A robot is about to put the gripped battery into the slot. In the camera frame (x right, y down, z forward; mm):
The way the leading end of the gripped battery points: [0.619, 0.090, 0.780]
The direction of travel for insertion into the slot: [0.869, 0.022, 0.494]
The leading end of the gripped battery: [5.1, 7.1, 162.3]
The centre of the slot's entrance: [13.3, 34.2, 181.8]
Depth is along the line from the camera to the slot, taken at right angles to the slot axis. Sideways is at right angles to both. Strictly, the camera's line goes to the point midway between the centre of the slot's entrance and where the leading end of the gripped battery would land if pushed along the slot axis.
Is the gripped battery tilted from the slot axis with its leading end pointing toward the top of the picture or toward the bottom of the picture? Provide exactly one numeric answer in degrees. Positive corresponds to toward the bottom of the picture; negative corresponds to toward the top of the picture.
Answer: 1

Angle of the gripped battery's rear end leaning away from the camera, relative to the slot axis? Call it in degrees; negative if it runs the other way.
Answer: -22

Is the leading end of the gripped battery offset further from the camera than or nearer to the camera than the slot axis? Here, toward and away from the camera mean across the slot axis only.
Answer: Nearer

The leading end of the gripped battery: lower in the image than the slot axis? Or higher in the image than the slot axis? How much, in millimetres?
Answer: Higher, 24.9 mm
